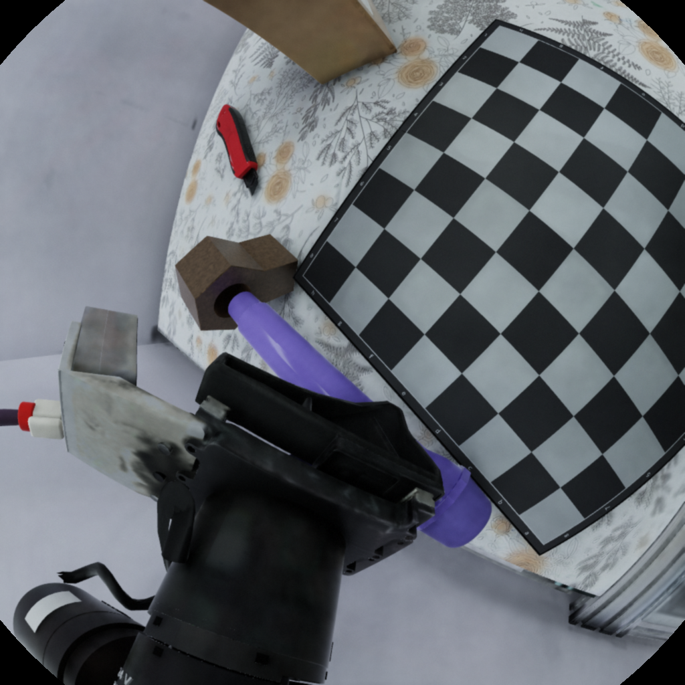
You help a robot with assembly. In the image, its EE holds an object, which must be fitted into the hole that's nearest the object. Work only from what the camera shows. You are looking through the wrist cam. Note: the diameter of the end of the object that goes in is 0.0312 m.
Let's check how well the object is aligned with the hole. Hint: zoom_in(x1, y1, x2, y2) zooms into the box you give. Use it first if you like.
zoom_in(180, 210, 360, 390)
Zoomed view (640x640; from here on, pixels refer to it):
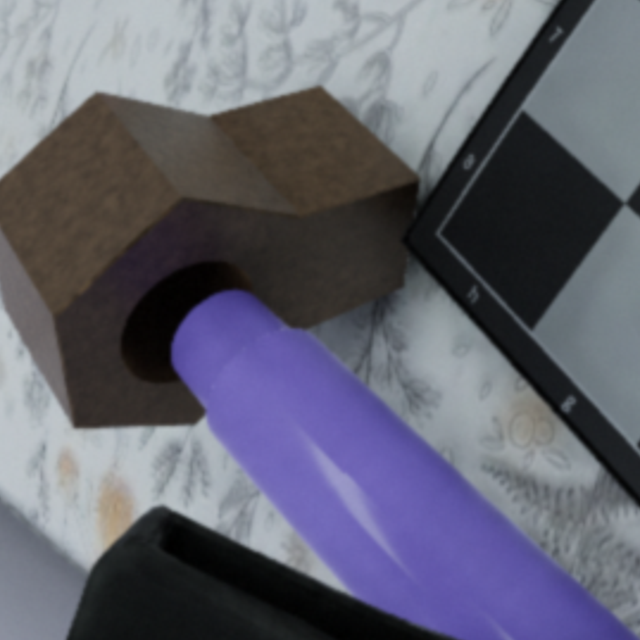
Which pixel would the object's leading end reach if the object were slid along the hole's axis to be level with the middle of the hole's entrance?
(200, 314)
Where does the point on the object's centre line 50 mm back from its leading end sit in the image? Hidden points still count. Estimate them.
(346, 472)
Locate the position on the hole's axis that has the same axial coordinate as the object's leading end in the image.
(202, 342)
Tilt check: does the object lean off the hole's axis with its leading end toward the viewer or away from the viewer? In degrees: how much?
0 degrees
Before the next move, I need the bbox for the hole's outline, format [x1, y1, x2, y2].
[120, 261, 253, 383]
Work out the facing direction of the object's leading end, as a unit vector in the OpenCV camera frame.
[-0.70, -0.63, 0.35]
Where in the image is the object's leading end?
(215, 333)
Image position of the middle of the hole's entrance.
(188, 323)
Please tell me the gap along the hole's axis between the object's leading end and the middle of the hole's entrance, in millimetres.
7.1 mm
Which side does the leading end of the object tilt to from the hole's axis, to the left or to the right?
Left
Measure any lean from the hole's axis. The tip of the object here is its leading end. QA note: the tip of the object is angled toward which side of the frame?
Left
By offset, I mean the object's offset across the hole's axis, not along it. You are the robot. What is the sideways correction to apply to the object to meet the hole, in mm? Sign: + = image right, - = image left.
-3.5 mm
